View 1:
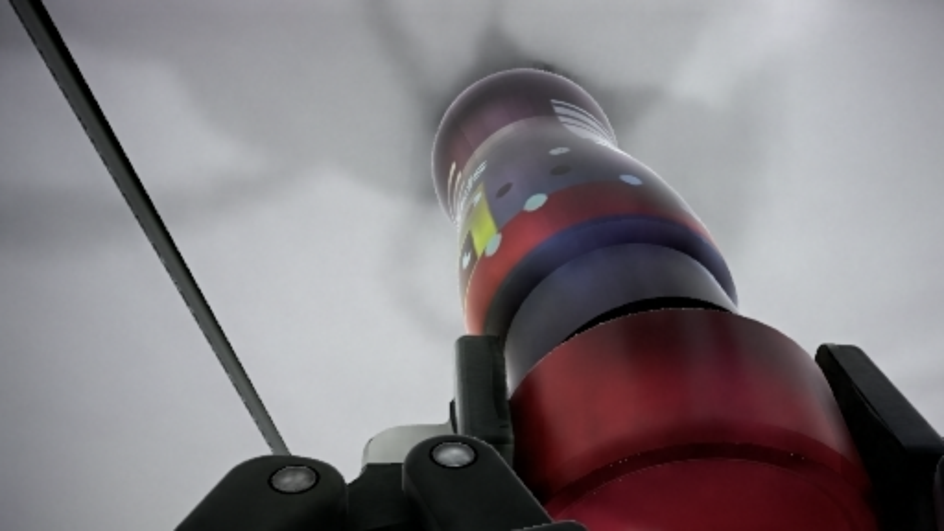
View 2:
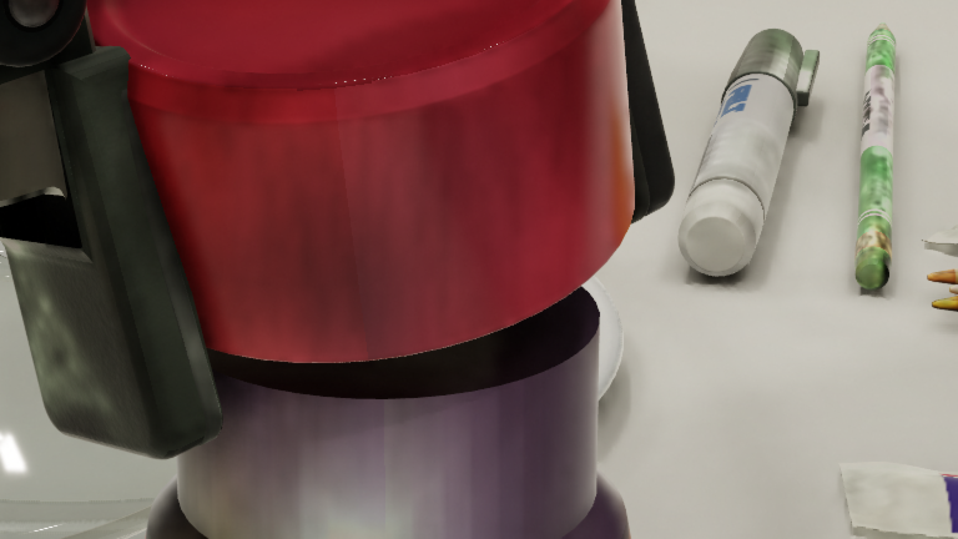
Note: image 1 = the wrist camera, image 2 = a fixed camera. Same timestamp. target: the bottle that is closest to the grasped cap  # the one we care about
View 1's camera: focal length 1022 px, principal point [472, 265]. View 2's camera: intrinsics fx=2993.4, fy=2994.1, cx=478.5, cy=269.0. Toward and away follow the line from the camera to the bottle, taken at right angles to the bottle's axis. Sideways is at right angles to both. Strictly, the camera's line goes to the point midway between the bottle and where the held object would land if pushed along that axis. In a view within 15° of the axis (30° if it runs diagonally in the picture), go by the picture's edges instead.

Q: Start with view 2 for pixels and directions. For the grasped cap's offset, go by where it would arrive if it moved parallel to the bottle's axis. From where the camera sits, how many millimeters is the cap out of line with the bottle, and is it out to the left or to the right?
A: 0.9 mm, to the left

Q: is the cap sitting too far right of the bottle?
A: no

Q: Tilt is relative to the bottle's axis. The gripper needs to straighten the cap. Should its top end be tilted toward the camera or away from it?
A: away

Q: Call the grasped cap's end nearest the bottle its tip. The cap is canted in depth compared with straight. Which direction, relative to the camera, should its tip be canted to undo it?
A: Toward the camera

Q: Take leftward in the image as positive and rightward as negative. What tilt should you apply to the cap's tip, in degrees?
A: 6°

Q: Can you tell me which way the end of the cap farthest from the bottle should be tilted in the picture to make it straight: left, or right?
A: Right

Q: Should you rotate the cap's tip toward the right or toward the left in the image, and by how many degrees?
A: Toward the left, 6°
